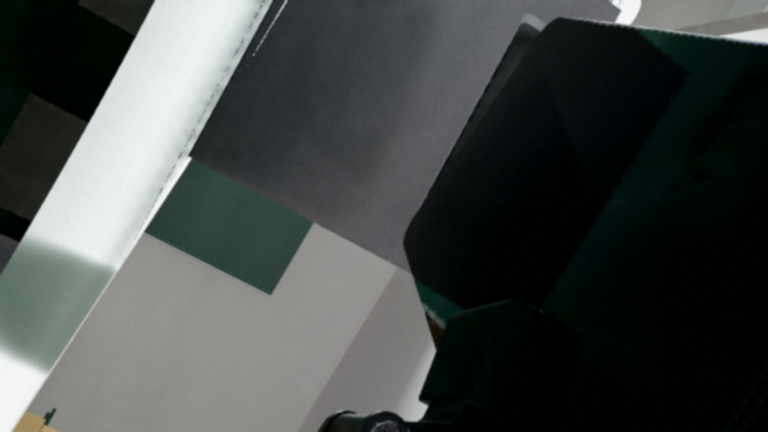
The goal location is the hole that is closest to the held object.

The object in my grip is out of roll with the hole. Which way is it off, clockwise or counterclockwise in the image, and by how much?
Clockwise, by 2°.

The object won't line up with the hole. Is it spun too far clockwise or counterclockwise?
It's spun 2° too far clockwise.

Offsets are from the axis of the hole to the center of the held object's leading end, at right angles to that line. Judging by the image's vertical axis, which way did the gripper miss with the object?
Down

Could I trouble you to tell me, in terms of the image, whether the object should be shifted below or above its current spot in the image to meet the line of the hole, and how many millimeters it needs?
Above, 2.5 mm

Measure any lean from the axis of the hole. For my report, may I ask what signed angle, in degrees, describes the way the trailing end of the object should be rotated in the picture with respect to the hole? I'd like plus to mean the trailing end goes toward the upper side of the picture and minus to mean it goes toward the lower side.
+11°

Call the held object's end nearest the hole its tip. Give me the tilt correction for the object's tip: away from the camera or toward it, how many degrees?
Toward the camera, 8°

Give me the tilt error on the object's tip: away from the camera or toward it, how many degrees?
Away from the camera, 8°

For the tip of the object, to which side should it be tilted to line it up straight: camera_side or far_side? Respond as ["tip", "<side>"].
["tip", "camera_side"]

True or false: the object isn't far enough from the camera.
True
